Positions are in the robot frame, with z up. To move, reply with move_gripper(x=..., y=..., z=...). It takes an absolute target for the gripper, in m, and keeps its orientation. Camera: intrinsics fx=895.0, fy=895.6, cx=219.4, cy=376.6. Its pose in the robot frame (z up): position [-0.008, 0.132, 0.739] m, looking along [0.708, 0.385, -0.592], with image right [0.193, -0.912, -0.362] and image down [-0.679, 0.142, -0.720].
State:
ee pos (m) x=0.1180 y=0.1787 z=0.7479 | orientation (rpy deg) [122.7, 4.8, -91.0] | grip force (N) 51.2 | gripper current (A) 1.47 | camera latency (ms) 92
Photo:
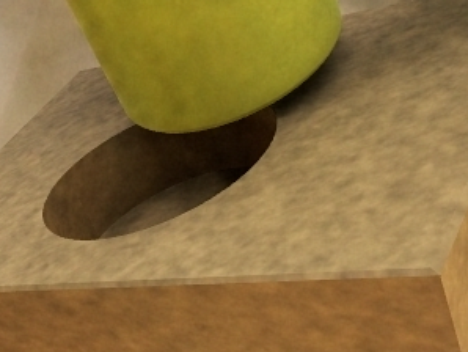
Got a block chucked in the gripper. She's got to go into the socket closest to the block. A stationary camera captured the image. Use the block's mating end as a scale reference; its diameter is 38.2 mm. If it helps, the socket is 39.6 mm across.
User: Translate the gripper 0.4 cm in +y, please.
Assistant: move_gripper(x=0.1180, y=0.1827, z=0.7479)
